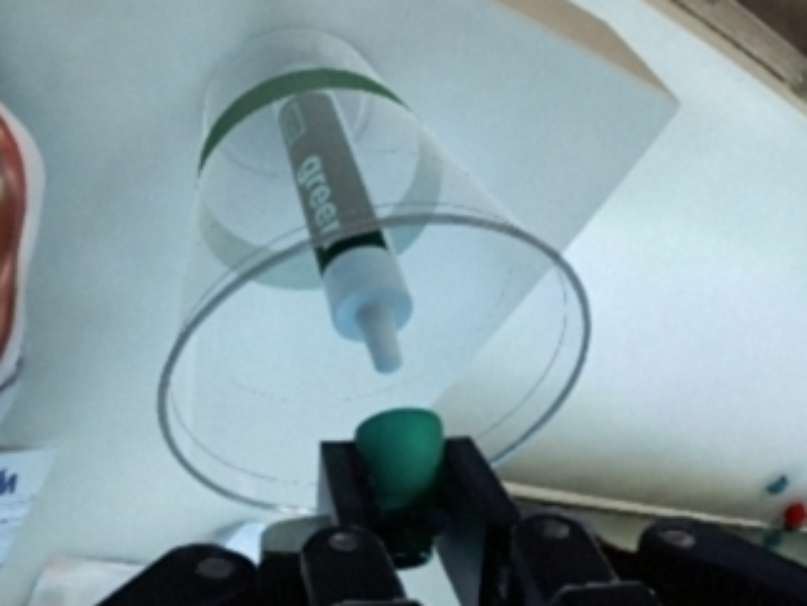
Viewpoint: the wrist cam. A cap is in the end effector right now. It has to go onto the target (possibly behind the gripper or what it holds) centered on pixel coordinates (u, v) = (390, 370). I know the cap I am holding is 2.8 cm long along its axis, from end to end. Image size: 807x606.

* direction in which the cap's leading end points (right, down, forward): [0.03, -0.81, 0.58]
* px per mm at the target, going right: 5.0
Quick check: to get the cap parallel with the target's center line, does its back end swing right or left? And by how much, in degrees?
right, 12°
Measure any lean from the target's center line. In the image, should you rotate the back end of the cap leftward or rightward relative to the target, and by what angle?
Rightward, 12°
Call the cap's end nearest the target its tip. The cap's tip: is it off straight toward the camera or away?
Toward, by 7°.
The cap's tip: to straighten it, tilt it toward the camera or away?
Away, by 7°.
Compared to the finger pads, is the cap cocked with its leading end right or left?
right
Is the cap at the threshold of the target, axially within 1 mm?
no
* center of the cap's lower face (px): (397, 426)
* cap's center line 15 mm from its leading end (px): (401, 498)
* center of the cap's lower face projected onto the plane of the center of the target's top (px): (381, 376)
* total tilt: 13°
